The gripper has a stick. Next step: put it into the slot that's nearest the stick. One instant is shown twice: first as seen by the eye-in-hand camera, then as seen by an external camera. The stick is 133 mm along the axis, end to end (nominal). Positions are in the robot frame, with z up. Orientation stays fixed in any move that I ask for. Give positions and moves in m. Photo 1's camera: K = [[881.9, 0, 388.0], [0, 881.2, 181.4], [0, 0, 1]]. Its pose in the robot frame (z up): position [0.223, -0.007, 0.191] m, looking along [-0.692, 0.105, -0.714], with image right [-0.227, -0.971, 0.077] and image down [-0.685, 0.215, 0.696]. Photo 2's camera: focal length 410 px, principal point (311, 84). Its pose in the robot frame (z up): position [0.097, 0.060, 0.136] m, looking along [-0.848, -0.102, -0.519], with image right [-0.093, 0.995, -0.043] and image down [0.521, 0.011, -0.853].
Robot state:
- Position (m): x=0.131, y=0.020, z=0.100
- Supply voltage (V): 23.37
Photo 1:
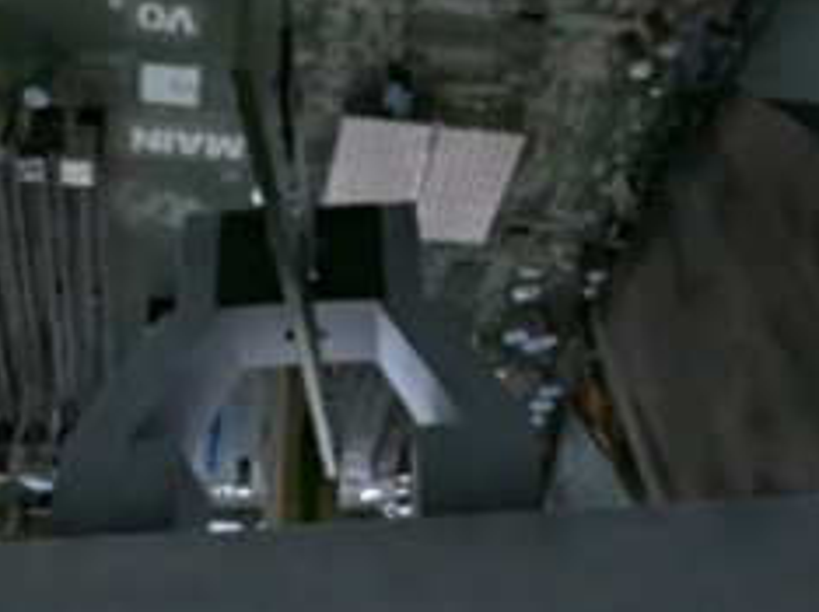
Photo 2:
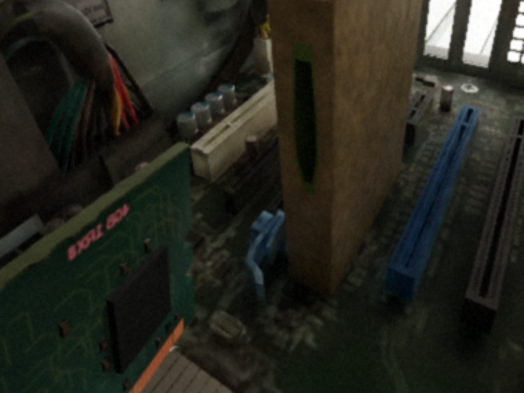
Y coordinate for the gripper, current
0.020
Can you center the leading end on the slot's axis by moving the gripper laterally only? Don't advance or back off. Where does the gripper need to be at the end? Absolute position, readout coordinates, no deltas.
x=0.131, y=0.020, z=0.097
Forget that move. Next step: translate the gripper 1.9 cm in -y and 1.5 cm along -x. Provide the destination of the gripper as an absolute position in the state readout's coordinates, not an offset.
x=0.116, y=0.001, z=0.100
